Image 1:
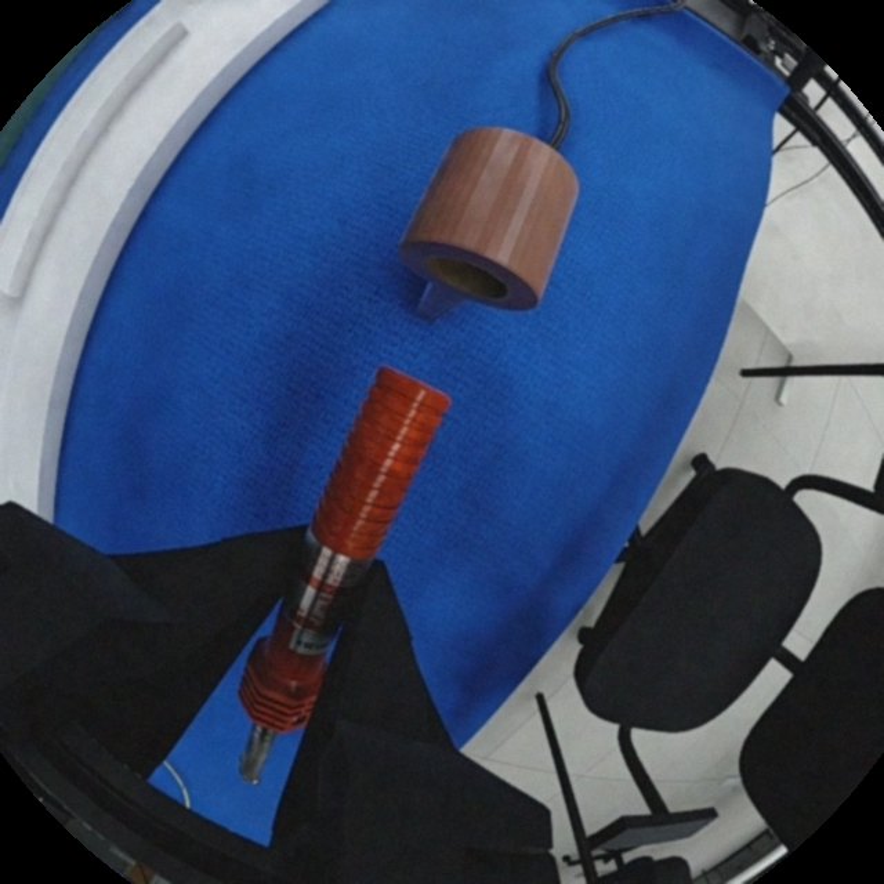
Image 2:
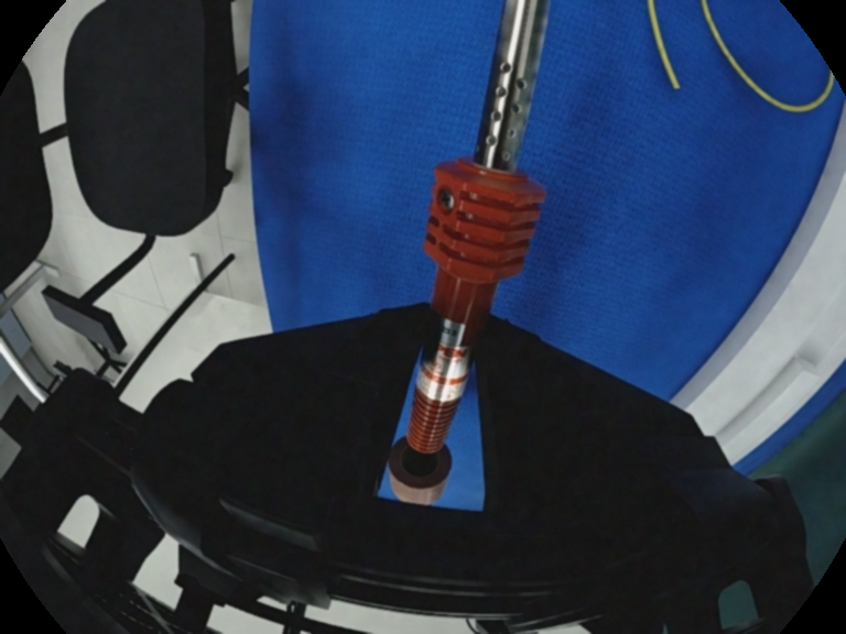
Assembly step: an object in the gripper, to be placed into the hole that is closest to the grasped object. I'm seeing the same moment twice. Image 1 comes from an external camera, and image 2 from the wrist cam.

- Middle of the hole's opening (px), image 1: [466, 279]
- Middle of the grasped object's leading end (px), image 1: [416, 380]
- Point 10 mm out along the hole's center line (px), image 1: [450, 320]
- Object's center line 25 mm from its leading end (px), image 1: [367, 484]
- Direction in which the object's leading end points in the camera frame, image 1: [0.44, -0.88, -0.15]
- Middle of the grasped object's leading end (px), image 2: [425, 437]
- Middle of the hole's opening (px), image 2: [420, 459]
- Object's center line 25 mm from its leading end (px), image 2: [434, 404]
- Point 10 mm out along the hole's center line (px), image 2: [420, 450]
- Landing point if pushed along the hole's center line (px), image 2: [423, 459]
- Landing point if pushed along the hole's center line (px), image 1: [458, 276]
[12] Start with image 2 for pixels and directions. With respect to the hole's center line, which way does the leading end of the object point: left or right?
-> Left
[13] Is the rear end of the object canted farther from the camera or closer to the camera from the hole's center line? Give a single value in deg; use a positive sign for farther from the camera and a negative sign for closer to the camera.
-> 2
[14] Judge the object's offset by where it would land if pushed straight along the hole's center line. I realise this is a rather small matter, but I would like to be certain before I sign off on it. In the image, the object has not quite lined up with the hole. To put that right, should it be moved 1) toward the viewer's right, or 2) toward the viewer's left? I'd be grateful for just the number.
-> 2
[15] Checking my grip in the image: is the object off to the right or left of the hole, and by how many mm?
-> Right, 2 mm
